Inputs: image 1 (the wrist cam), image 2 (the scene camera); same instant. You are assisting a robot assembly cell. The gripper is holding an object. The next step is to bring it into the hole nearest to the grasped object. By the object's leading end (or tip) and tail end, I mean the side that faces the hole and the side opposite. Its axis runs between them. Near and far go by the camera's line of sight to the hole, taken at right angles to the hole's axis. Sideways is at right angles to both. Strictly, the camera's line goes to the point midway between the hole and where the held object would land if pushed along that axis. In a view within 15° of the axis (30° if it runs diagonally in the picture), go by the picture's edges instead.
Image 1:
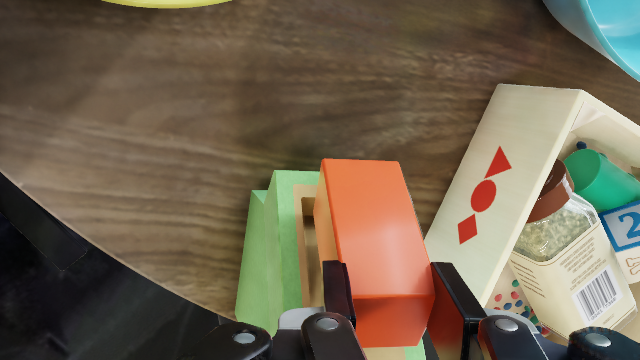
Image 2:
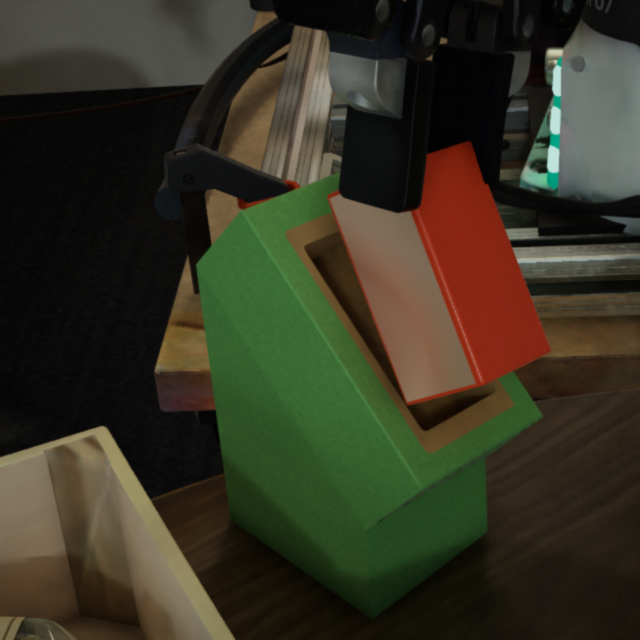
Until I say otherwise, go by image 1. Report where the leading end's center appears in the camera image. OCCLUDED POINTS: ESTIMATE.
(360, 273)
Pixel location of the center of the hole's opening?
(345, 267)
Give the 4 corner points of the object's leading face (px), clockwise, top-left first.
(312, 212), (383, 213), (418, 347), (331, 350)
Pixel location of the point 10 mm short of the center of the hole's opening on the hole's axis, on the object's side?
(353, 257)
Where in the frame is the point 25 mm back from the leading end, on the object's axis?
(375, 228)
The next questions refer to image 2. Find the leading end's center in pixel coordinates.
(401, 286)
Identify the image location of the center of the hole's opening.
(400, 319)
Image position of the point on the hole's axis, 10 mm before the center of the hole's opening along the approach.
(419, 302)
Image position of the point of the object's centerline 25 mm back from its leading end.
(465, 263)
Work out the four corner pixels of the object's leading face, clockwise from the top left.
(324, 195), (397, 171), (475, 373), (405, 407)
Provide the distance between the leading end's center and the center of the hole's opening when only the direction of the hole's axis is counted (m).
0.010 m
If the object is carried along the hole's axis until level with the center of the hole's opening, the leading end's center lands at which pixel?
(383, 303)
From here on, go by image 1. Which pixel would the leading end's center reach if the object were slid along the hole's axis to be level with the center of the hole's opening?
(352, 282)
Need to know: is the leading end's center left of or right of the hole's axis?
right
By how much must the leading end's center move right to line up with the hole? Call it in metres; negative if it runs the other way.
-0.003
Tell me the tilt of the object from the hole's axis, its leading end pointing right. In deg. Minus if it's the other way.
4
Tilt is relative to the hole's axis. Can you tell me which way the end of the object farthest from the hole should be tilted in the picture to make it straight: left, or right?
Right
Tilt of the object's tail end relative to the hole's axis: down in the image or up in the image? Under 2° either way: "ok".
up
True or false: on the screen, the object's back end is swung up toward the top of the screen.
True
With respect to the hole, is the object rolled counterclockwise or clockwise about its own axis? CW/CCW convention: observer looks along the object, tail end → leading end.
clockwise
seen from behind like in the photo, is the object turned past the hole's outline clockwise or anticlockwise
clockwise
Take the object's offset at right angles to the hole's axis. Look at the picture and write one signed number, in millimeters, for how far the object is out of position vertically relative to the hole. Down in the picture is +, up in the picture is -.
+6 mm
